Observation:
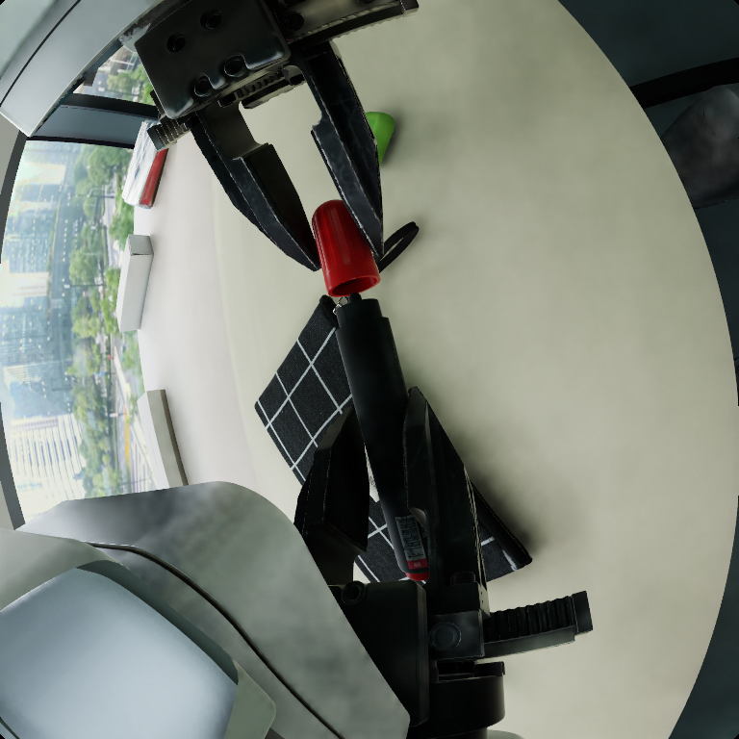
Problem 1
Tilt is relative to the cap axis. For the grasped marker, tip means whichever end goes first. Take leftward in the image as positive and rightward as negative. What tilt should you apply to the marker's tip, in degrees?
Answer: 1.5°
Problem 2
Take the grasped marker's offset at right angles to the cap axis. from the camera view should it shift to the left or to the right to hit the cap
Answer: to the right
